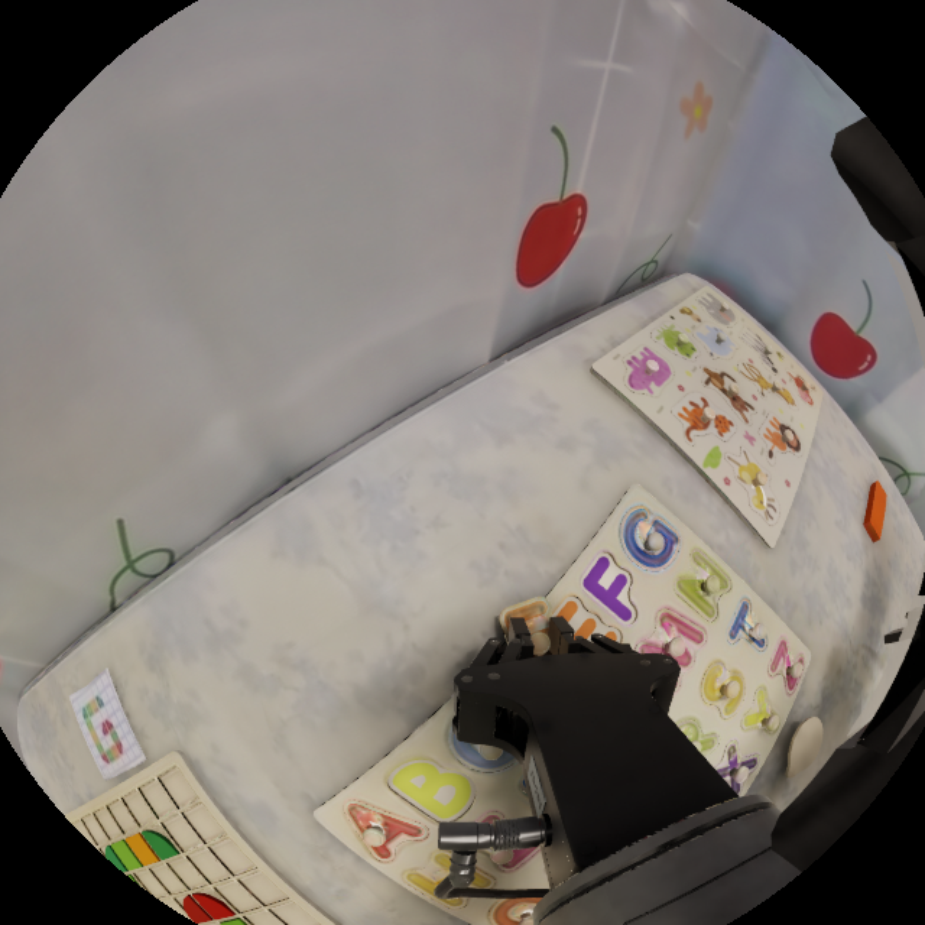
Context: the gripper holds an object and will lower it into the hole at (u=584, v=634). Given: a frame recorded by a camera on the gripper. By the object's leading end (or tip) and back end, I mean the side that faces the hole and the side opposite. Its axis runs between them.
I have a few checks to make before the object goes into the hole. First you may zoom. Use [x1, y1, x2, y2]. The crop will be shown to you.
[340, 470, 630, 760]
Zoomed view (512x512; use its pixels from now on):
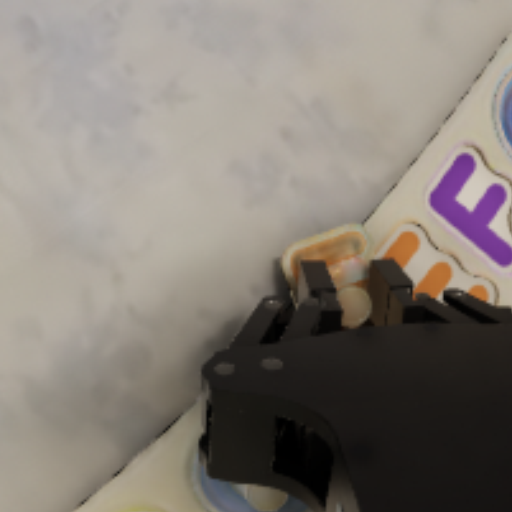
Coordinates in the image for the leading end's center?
(345, 300)
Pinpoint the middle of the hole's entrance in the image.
(431, 289)
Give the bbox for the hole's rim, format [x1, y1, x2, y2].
[350, 212, 506, 365]
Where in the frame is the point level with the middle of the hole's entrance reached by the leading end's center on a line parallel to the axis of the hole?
(341, 300)
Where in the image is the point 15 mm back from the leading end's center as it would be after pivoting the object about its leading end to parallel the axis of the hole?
(358, 299)
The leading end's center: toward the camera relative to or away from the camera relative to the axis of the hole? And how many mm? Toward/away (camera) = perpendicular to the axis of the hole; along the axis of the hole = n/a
toward, 31.1 mm
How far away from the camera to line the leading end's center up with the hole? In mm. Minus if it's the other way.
31.1
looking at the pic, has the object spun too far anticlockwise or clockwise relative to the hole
clockwise
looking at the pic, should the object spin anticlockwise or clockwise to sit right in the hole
anticlockwise
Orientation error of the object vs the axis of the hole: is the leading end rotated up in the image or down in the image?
down
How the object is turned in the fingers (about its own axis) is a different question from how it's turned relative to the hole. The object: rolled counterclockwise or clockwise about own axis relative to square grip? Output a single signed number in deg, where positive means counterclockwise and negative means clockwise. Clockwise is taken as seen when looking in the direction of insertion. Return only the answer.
20
